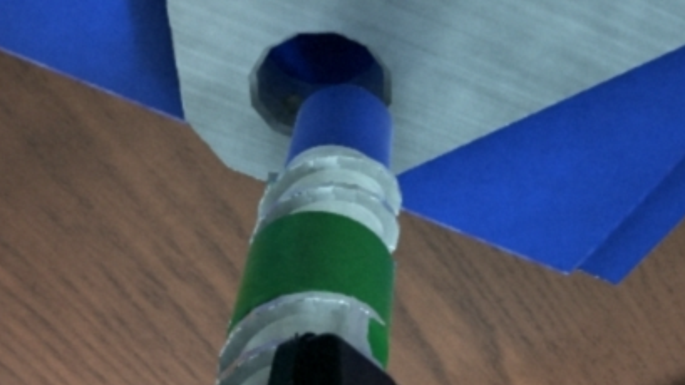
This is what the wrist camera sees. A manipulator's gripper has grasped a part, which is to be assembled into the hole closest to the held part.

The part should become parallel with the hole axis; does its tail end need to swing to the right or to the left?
Right
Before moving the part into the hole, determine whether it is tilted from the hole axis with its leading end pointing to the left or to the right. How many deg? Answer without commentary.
Right, 5°
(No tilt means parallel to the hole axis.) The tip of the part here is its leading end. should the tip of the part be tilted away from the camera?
no
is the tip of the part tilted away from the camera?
yes
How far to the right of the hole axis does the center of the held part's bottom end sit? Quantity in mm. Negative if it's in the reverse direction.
+4.3
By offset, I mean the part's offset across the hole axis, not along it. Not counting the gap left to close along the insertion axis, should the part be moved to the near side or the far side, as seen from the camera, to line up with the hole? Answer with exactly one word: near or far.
near
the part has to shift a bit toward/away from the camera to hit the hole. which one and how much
toward, 3.6 mm
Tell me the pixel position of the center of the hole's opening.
(320, 89)
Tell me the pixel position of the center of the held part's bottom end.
(346, 117)
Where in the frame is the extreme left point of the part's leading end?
(303, 114)
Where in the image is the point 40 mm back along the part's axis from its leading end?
(319, 274)
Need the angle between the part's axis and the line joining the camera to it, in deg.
32°
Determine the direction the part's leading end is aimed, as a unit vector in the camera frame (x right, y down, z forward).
[0.08, -0.52, 0.85]
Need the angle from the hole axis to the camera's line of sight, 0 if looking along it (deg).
38°
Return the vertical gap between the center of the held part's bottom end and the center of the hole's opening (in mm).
2.8 mm
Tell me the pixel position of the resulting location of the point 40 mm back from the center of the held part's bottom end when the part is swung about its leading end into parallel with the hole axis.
(343, 303)
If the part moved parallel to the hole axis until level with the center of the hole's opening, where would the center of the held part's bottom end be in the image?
(346, 107)
